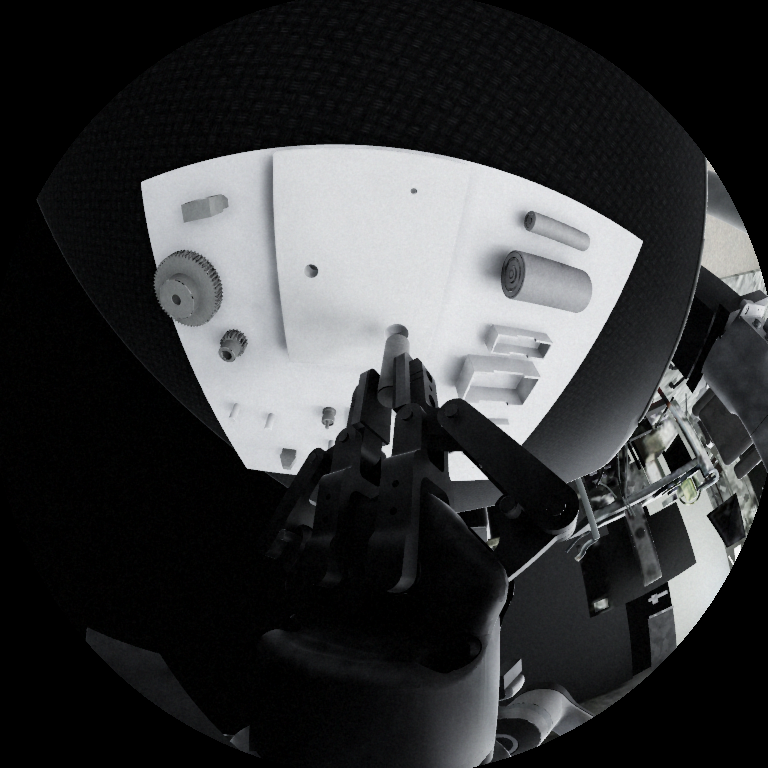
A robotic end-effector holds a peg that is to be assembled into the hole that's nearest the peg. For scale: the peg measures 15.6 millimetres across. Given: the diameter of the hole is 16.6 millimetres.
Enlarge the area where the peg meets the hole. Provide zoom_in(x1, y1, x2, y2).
zoom_in(340, 290, 460, 410)
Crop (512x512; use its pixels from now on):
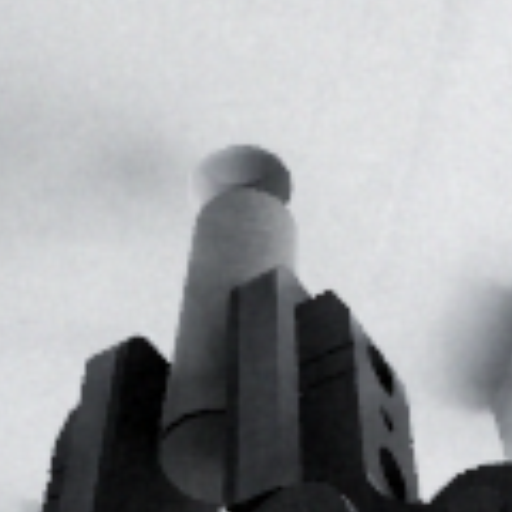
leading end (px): [245, 231]
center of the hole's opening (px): [240, 189]
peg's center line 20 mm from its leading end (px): [237, 311]
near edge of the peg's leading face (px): [242, 186]
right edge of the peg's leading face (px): [298, 230]
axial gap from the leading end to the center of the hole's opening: 16.6 mm
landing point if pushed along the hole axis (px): [240, 170]
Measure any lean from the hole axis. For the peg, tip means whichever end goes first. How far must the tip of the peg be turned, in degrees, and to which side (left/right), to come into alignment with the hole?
6 degrees, left
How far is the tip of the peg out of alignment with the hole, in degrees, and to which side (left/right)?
6 degrees, right
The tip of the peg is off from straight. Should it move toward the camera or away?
toward
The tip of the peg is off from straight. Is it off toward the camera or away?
away
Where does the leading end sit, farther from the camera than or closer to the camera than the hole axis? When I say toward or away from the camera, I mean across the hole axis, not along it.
closer
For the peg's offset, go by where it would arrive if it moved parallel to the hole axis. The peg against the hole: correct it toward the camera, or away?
away
